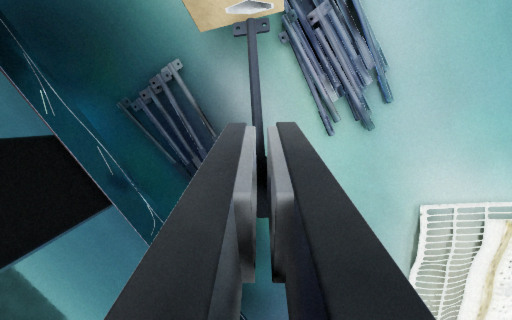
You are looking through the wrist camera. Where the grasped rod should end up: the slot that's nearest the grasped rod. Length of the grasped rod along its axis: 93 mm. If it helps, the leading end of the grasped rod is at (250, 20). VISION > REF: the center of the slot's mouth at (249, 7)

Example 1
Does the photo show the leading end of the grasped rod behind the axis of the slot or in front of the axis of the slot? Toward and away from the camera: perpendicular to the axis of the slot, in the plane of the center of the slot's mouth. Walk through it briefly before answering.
Leading end at (250, 20), slot at (249, 7)
Gap along the axis ≈ 3.6 mm
Pushed straight in, it lands at (250, 14)
Its miss has a component of 7.5 px away from the viewer
Scale that way ≈ 2.09 px/mm
Offset = 7.5 / 2.09 = 3.6 mm
So: Behind
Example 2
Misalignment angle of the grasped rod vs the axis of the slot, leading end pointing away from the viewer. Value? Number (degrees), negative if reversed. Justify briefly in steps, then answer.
If it were straight, the grasped rod would be seen about 40° from end-on
It's seen about 42° from end-on
Its back end leans 42 - 40 = 2° away from the viewer, so its leading end points toward the viewer
So: -2
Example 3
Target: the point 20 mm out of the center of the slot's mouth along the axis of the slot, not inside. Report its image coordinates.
(251, 42)
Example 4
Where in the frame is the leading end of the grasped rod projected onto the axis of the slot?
(249, 13)
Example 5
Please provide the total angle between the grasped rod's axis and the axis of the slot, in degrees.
1
